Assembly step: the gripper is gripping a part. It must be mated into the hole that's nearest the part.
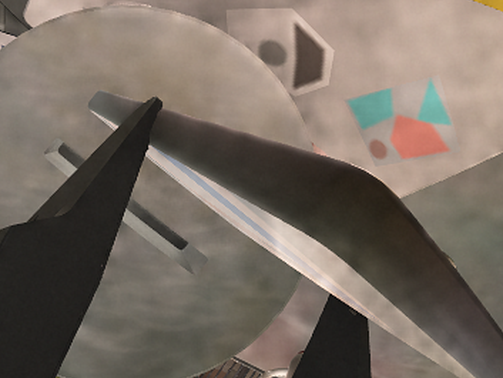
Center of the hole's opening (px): (126, 209)
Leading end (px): (171, 163)
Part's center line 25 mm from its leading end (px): (203, 182)
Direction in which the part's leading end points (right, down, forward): [-0.34, -0.11, 0.93]
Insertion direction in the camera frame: [-0.12, 0.03, 0.99]
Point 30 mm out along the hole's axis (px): (128, 227)

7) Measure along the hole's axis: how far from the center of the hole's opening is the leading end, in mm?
Unclear when looking along the axis: roughly 0 to 15 mm. A side view would settle it.
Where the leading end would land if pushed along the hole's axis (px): (167, 160)
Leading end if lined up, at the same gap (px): (127, 215)

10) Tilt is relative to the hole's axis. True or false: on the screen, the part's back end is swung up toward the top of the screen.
False

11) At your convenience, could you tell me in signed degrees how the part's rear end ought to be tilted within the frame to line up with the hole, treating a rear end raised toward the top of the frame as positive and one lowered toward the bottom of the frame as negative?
+8°

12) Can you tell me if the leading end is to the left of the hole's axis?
No

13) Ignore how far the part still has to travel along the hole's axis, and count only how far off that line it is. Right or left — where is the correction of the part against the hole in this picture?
Left

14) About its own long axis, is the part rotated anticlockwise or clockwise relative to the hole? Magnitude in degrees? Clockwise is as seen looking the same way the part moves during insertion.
0°

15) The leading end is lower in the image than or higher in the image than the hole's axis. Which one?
Higher

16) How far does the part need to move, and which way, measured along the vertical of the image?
15.9 mm toward the bottom

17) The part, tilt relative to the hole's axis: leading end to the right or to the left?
Left

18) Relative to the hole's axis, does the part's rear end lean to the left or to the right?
Right
